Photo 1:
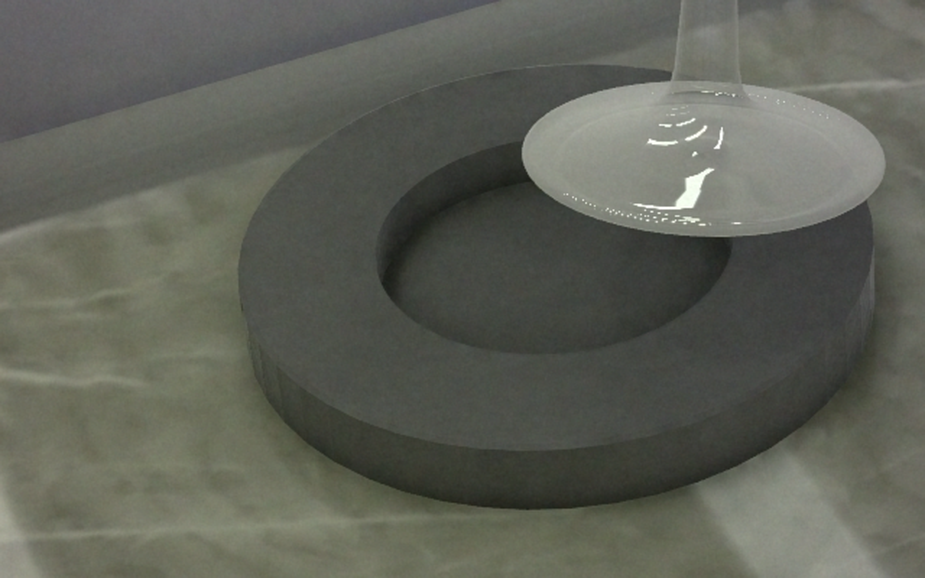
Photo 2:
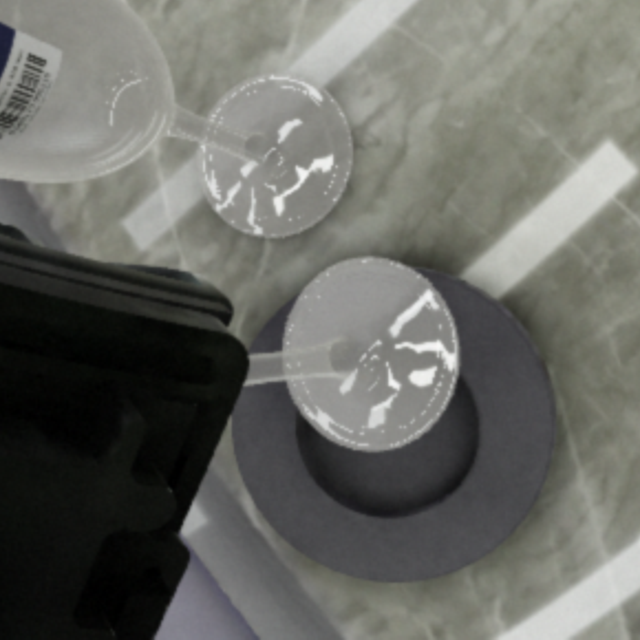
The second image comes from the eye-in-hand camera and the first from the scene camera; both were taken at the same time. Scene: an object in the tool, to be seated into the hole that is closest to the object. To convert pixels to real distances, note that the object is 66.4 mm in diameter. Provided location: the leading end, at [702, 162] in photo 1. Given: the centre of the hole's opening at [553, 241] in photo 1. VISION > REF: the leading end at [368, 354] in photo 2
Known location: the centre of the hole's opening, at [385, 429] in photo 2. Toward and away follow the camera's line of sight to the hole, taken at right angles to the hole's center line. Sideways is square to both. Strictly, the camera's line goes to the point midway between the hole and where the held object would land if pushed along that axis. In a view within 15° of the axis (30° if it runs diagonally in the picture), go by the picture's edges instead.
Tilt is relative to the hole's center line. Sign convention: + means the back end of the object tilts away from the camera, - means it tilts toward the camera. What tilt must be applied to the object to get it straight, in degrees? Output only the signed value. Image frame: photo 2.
-11

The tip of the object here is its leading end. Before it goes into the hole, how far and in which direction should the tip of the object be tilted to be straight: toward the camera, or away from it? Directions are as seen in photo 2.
11° away from the camera

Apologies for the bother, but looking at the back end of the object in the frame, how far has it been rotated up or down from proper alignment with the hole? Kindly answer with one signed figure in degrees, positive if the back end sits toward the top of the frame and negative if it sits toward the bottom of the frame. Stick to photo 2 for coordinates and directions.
+8°
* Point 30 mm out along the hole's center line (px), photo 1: [542, 111]
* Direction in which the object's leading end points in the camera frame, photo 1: [-0.01, 0.90, 0.44]
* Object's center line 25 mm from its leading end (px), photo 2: [330, 359]
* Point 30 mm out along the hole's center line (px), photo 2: [362, 445]
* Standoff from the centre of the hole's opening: 23 mm
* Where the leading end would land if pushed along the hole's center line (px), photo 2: [385, 348]
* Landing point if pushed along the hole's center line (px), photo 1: [708, 260]
